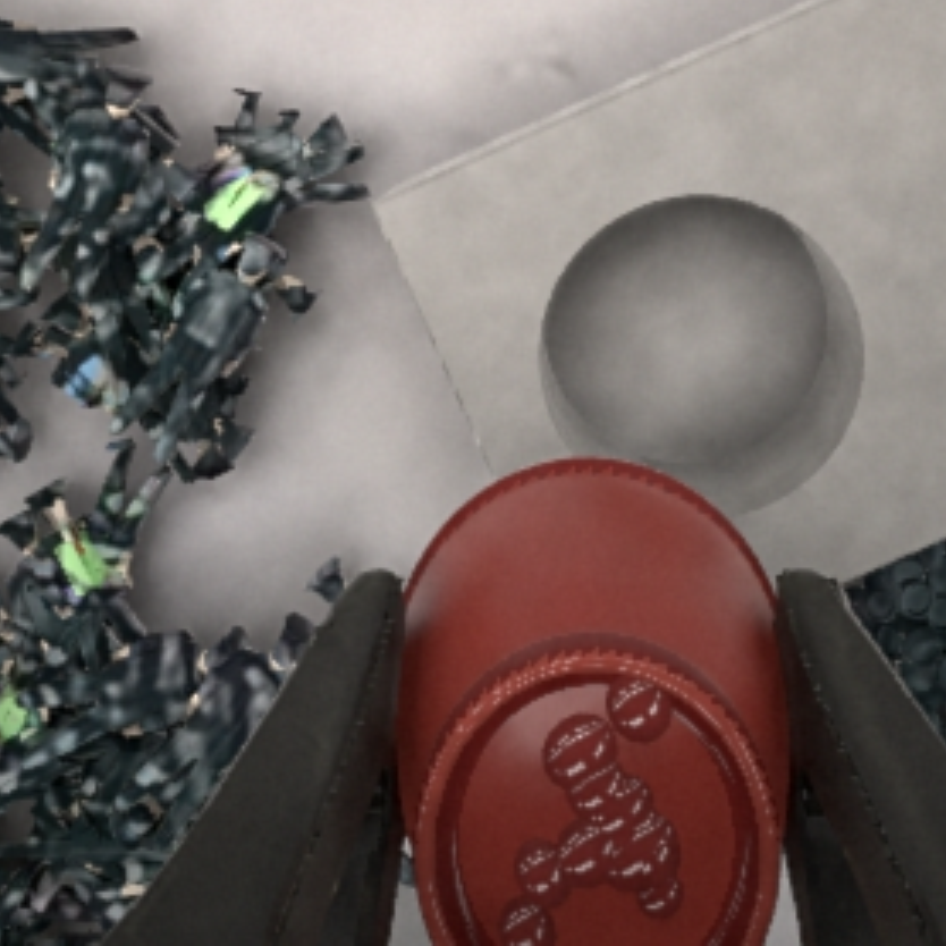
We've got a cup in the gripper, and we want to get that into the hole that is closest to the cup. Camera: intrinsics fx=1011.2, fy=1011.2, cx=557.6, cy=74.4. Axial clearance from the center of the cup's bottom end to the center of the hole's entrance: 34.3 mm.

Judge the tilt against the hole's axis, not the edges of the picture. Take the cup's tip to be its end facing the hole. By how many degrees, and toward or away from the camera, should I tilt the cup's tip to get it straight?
10 degrees, toward the camera.
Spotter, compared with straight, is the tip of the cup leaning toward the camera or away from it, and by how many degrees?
Away from the camera, 10°
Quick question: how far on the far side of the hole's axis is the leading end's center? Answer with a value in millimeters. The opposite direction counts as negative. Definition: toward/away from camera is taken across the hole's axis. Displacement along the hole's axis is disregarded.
17.1
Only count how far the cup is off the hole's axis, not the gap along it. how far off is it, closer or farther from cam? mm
farther, 17.1 mm
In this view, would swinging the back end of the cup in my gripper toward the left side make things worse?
No
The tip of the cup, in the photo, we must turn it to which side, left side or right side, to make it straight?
right
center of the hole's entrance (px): [701, 357]
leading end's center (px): [589, 664]
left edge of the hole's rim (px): [541, 387]
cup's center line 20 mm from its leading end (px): [593, 765]
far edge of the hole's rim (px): [732, 516]
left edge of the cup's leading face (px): [393, 703]
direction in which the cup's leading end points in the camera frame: [0.01, 0.18, 0.98]
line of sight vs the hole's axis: 17 degrees
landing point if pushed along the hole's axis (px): [584, 511]
